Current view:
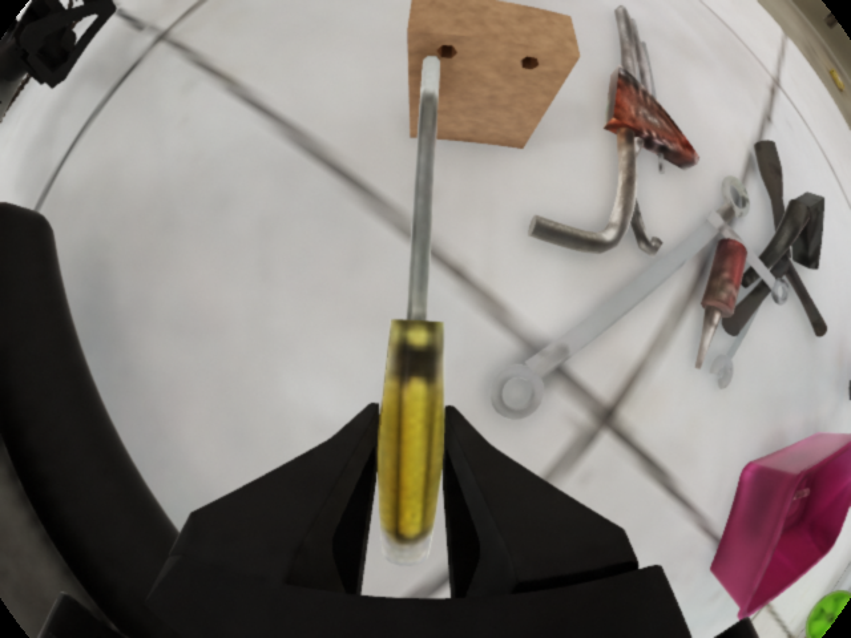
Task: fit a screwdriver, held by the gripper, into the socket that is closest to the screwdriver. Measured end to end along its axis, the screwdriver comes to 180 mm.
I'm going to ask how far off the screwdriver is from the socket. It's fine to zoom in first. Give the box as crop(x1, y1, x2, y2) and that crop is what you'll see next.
crop(350, 0, 490, 140)
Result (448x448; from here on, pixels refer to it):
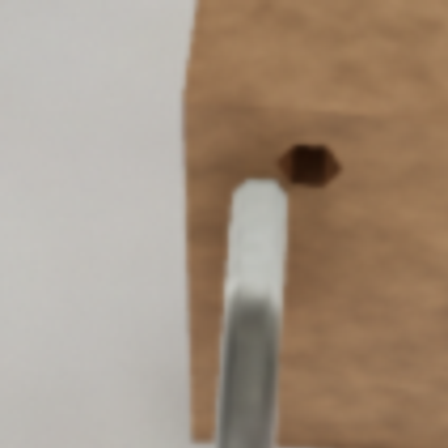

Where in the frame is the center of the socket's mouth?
(309, 166)

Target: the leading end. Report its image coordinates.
(260, 194)

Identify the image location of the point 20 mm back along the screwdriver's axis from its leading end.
(251, 318)

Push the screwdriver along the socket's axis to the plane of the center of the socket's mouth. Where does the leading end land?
(261, 183)

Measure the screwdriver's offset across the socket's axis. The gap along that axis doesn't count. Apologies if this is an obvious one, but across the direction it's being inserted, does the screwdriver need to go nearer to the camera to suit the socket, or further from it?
nearer

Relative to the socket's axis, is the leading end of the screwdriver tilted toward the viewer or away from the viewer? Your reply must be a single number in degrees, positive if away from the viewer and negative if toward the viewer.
+1
